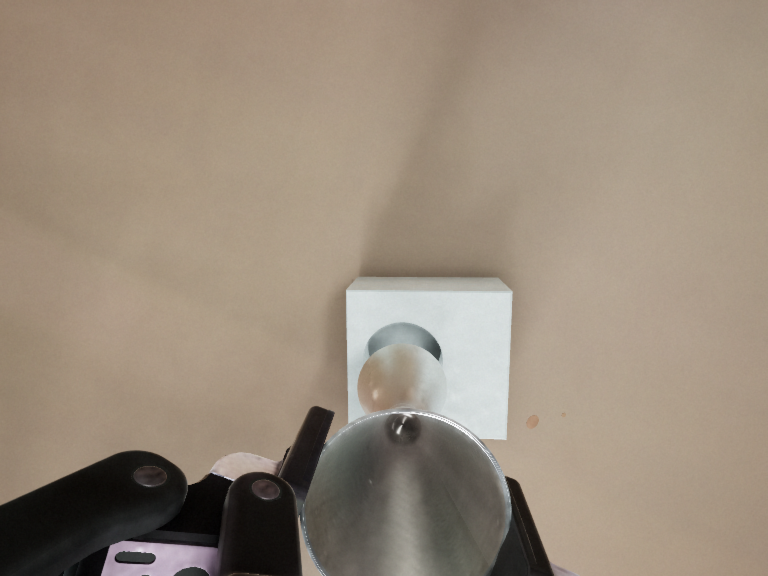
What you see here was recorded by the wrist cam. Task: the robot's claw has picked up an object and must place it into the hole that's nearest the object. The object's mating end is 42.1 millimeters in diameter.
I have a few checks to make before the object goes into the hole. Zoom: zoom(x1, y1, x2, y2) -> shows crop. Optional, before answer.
zoom(130, 126, 580, 576)
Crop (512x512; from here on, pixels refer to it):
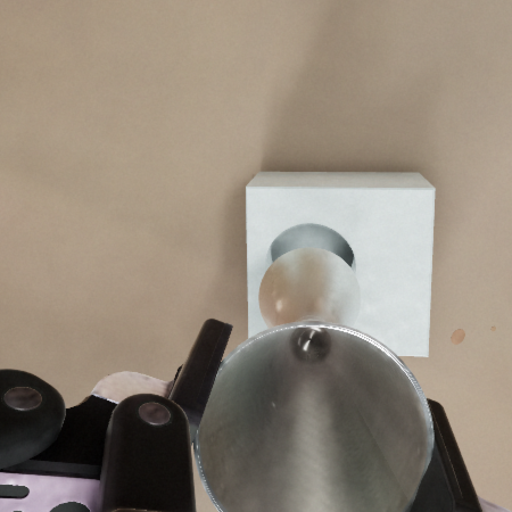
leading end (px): (309, 298)
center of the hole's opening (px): (310, 267)
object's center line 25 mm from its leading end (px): (310, 314)
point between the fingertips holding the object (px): (310, 389)
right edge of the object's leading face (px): (360, 304)
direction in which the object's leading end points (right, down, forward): [0.03, -0.03, 1.00]
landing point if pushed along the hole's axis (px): (312, 270)

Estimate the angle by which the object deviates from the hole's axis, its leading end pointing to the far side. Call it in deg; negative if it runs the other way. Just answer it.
8

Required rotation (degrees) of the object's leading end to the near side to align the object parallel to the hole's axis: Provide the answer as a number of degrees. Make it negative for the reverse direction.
8

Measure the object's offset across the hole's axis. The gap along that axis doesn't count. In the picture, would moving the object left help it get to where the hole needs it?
Yes

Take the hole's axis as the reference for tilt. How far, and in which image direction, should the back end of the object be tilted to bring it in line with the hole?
2° to the left

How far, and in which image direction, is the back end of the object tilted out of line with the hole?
2° to the right

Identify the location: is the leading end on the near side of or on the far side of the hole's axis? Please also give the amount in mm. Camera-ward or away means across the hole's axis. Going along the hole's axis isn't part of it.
far side, 1.1 mm
